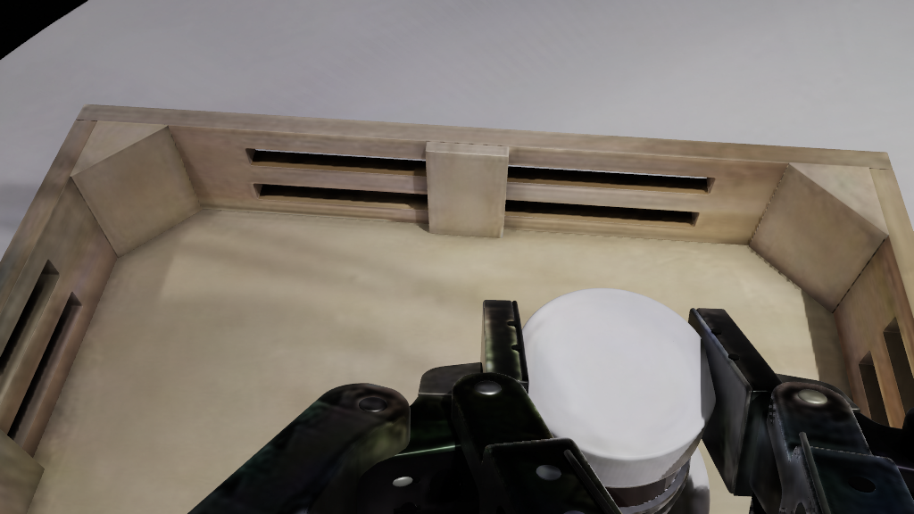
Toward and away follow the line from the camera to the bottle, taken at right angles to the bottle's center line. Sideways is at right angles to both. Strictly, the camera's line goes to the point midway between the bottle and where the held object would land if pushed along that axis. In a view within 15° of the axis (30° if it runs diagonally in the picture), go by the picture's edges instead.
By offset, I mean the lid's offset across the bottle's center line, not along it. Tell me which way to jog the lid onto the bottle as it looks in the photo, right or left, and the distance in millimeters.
Right, 3.5 millimeters
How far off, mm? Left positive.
3.5 mm
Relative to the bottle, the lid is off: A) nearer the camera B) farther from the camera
B
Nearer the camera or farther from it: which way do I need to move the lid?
Nearer the camera.
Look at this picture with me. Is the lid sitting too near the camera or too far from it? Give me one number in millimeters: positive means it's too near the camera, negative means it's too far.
-1.8 mm
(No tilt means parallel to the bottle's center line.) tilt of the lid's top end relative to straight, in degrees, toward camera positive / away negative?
-4.9°
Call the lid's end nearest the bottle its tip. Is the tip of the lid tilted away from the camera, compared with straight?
No
